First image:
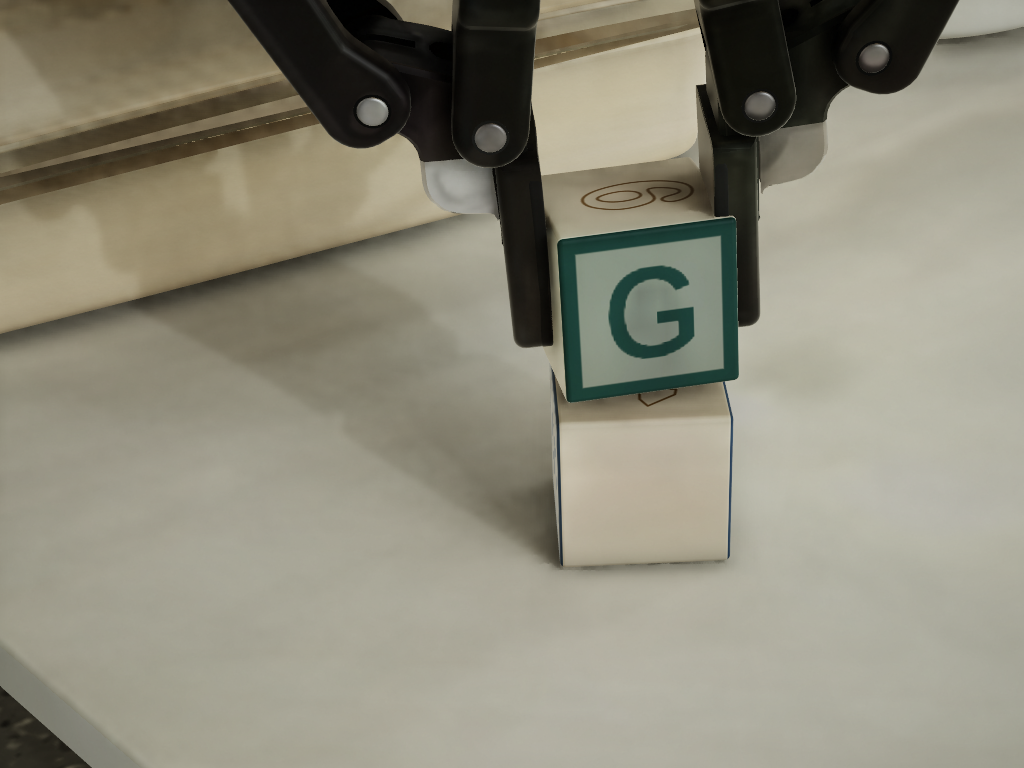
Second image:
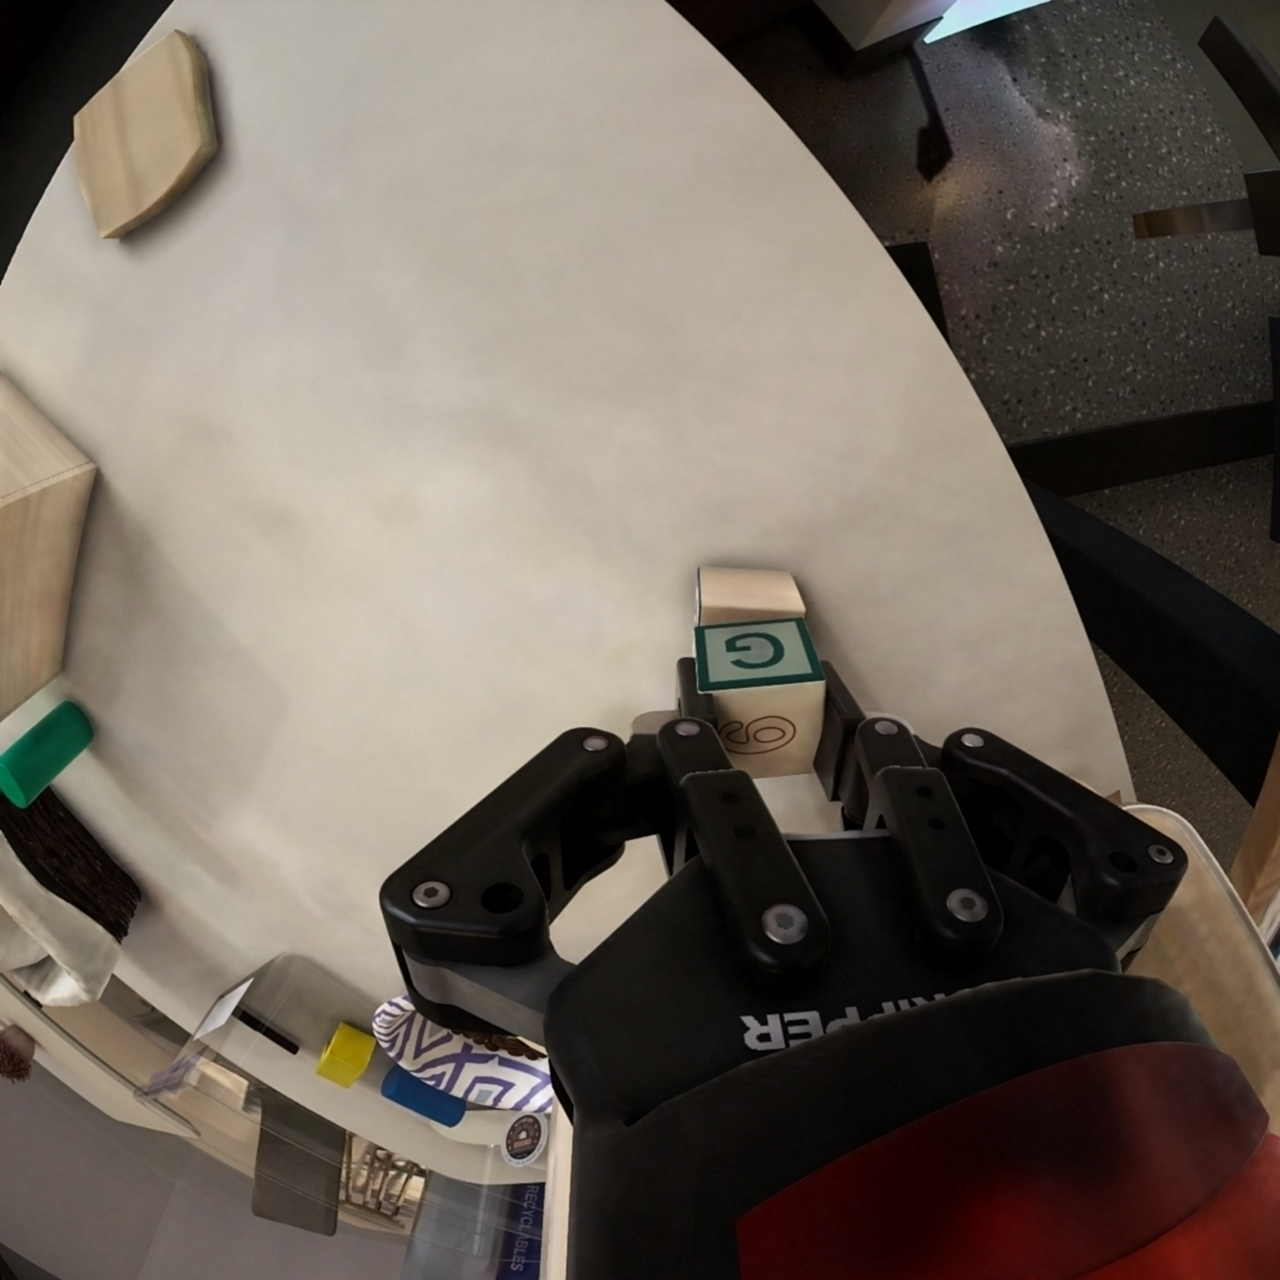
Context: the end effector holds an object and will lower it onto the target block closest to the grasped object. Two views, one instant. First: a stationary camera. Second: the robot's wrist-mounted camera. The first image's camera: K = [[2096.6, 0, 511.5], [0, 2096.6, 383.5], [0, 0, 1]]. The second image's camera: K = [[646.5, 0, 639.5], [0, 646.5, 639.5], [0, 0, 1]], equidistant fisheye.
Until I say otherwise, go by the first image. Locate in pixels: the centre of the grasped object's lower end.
(634, 355)
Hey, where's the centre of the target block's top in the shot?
(638, 375)
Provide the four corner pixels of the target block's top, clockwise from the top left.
(547, 336), (715, 329), (735, 417), (555, 425)
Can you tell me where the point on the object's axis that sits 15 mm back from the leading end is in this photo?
(630, 277)
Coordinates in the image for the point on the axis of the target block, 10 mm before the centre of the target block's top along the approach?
(638, 325)
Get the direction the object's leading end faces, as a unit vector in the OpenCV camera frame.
[0.07, 0.89, 0.45]
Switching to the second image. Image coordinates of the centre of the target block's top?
(748, 655)
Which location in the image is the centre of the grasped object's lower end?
(750, 666)
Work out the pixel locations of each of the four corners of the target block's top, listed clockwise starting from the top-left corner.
(699, 603), (808, 609), (793, 703), (691, 698)
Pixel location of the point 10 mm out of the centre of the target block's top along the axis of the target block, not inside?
(751, 673)
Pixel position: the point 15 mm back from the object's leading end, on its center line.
(756, 698)
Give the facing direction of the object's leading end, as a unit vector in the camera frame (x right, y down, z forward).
[0.03, -0.52, 0.86]
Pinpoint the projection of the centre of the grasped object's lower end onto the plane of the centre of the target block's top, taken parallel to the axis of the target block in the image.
(749, 661)
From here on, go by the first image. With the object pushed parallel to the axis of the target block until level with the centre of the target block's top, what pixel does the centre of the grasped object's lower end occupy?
(634, 370)
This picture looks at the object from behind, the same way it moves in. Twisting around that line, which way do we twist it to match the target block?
Clockwise.
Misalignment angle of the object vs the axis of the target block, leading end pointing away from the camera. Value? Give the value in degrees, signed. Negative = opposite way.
-4
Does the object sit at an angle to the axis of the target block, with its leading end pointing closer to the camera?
Yes
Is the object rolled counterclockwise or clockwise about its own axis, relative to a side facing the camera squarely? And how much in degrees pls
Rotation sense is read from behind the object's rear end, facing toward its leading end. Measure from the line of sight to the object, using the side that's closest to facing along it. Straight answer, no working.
12° counterclockwise
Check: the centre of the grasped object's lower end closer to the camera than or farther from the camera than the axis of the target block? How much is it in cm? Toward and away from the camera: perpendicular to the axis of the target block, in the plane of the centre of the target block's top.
0.2 cm farther
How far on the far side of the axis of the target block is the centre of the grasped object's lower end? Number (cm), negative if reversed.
0.2
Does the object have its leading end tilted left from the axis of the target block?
No
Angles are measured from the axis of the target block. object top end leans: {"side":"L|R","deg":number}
{"side":"L","deg":2}
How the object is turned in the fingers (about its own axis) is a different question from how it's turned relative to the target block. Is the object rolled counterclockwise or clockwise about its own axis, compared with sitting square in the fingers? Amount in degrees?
9° counterclockwise
